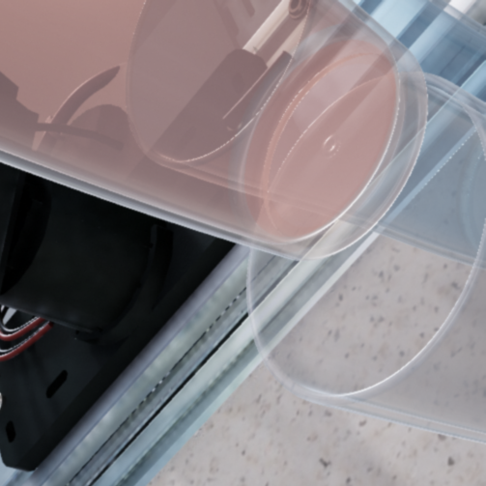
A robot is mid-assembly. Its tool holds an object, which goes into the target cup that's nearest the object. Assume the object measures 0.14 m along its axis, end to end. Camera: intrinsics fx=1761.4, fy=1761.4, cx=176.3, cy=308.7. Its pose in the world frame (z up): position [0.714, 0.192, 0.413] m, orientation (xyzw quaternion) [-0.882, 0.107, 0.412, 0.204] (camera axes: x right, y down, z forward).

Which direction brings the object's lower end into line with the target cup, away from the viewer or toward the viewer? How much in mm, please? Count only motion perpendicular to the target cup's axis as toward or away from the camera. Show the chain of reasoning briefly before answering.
Leading end at (340, 150), target cup at (361, 234)
Gap along the axis ≈ 4.6 mm
Pushed straight in, it lands at (354, 156)
Its miss has a component of 38.0 px away from the viewer
Scale that way ≈ 2.63 px/mm
Offset = 38.0 / 2.63 = 14.4 mm
So: Toward, 14.4 mm
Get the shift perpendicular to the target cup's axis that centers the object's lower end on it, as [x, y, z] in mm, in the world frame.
[0.3, -22.0, 0.0]
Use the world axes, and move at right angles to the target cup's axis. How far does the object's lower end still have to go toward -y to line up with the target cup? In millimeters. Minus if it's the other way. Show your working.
Move toward the bottom of the picture ≈ 16.6 mm, along [-0.65, -0.76, 0.00]
Move away from the viewer ≈ -14.5 mm, along [-0.76, 0.65, 0.00]
y: 16.6 × -0.76 + -14.5 × 0.65 = -22.0 mm
So: 22.0
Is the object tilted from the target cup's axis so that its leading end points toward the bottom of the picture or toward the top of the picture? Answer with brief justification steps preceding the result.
Leading end at (340, 150)
50 mm back along its center line: (186, 64)
If it were straight, that would be at (183, 79)
The difference has a component of 14.9 px toward the top of the picture
At about 4.43 px/mm, that's 14.9 / 4.43 = 3.4 mm
Its tail end leans asin(3.4 / 50) = 4° that way, so its leading end points toward the bottom of the picture
So: Down
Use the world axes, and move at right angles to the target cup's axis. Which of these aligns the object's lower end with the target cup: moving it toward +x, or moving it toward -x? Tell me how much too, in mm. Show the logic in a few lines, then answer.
Move toward the bottom of the picture ≈ 16.6 mm, along [-0.65, -0.76, 0.00]
Move away from the viewer ≈ -14.5 mm, along [-0.76, 0.65, 0.00]
x: 16.6 × -0.65 + -14.5 × -0.76 = 0.2 mm
So: +x, 0.2 mm
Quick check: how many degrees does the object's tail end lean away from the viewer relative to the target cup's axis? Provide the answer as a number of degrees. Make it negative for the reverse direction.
1
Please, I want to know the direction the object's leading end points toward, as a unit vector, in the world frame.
[-0.02, -0.07, -1.00]
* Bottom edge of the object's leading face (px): (286, 258)
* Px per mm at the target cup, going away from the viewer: 2.7
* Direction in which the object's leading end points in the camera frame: [0.75, 0.34, 0.56]
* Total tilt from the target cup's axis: 4°
